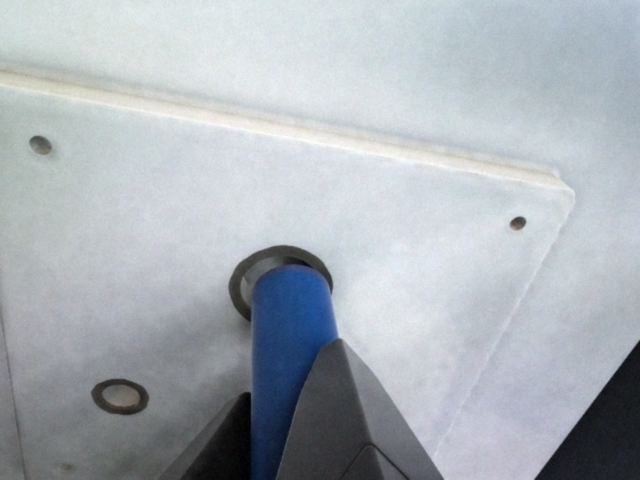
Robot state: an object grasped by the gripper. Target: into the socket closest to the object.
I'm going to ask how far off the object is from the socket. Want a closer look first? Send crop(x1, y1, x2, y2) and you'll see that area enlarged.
crop(180, 210, 390, 420)
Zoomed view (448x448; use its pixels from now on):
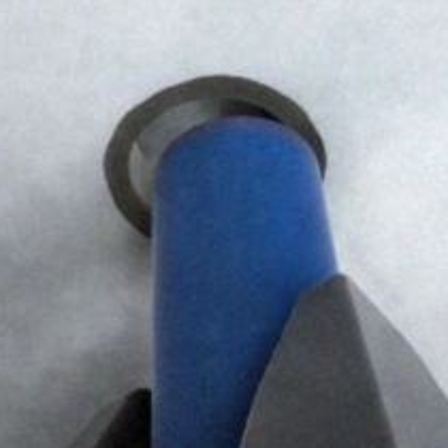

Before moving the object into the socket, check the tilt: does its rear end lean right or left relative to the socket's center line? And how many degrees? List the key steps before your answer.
Leading end at (236, 178)
20 mm back along its center line: (252, 341)
If it were straight, that would be at (247, 333)
The difference has a component of 4.4 px right
At about 12.43 px/mm, that's 4.4 / 12.43 = 0.4 mm
Its rear end leans asin(0.4 / 20) = 1° that way, so its leading end points left
Answer: 1° right
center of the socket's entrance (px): (215, 169)
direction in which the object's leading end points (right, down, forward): [-0.11, -0.57, 0.81]
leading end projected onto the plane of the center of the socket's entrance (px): (235, 162)
